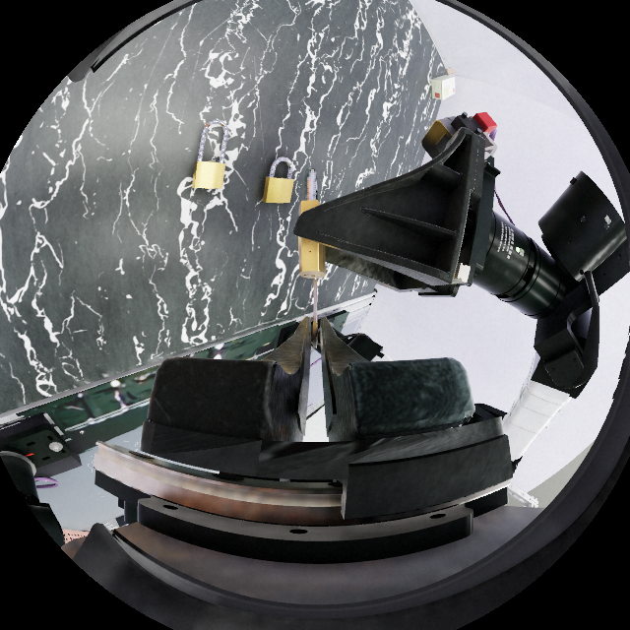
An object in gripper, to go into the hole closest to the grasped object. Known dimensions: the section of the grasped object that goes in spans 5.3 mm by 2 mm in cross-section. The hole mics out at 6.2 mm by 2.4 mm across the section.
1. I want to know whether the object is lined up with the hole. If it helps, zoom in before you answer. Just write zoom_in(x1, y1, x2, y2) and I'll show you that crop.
zoom_in(270, 250, 370, 350)
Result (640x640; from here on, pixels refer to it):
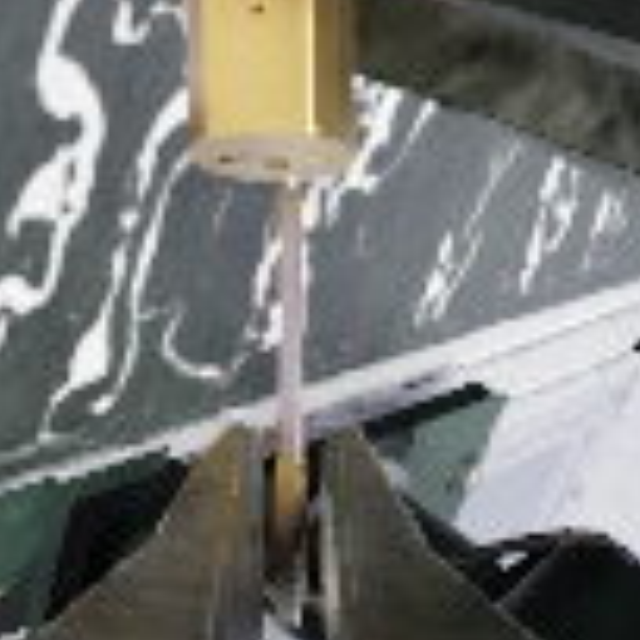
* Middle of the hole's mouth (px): (274, 163)
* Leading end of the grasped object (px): (290, 185)
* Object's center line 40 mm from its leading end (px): (290, 604)
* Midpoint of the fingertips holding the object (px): (285, 405)
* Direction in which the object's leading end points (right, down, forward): [0.00, -1.00, -0.02]
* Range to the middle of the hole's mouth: 14.5 cm
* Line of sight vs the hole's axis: 85 deg
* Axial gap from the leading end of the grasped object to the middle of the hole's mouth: 2 mm
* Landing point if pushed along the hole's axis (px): (290, 163)
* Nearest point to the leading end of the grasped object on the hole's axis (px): (274, 185)

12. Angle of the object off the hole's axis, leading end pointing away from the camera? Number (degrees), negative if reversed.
4

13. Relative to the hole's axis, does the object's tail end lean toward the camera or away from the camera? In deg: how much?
Toward, 4 deg

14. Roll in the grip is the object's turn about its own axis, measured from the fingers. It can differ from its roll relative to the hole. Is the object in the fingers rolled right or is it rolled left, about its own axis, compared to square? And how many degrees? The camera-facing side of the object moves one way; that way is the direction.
Unclear from this view: somewhere between 30 deg left and 23 deg right. I'd look again from closer, or from another side.

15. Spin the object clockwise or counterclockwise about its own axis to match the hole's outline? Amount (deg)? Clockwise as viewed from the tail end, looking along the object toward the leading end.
Unclear from this view: probably between 19 deg clockwise and 34 deg counterclockwise. A closer look or another angle would help.
